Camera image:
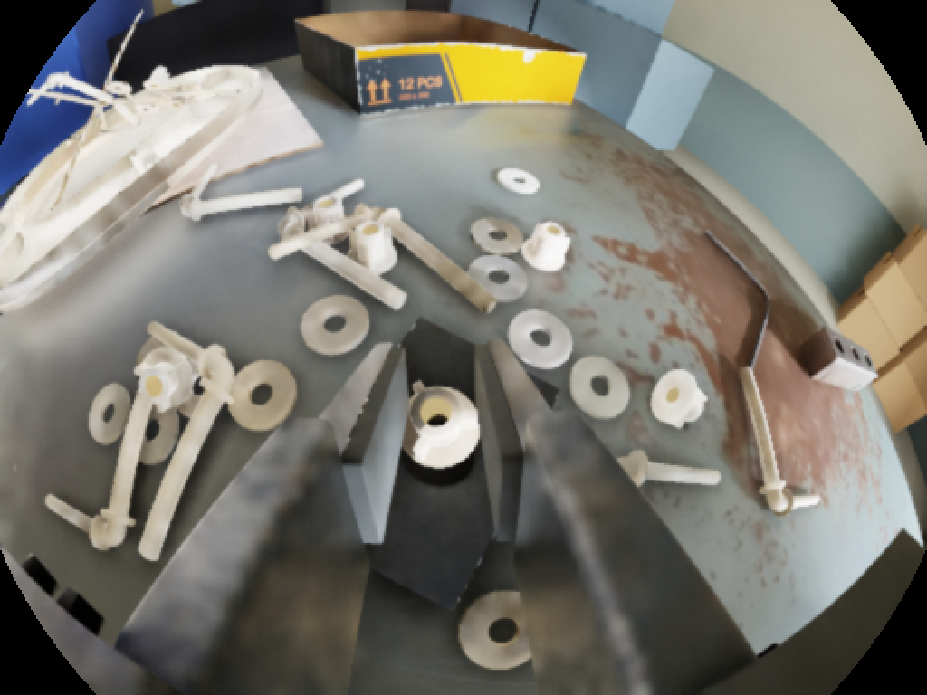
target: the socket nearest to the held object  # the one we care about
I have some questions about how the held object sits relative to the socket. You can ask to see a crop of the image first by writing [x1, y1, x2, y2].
[340, 310, 540, 510]
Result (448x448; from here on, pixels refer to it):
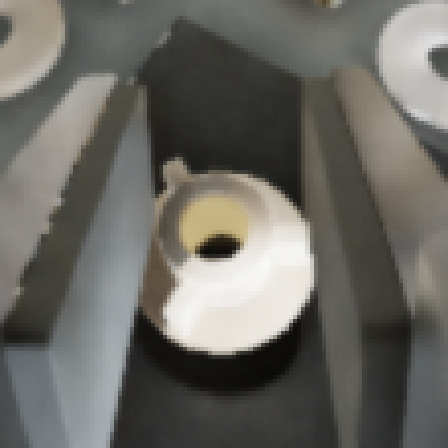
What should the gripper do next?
Swing the held object's rear end 5° to the right and 8° away from the viewer, pivoting on its lower end. Shift the held object 1.7 mm to the right and 4.2 mm toward the viewer. Then guide it straight in.
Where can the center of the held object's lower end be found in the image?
(221, 263)
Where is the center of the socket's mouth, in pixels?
(223, 304)
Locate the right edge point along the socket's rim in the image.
(313, 327)
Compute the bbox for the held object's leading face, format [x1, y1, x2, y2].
[131, 177, 313, 352]
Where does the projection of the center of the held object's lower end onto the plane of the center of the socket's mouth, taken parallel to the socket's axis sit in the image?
(219, 272)
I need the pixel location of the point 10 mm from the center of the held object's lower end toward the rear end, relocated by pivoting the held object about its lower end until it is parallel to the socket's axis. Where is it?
(228, 236)
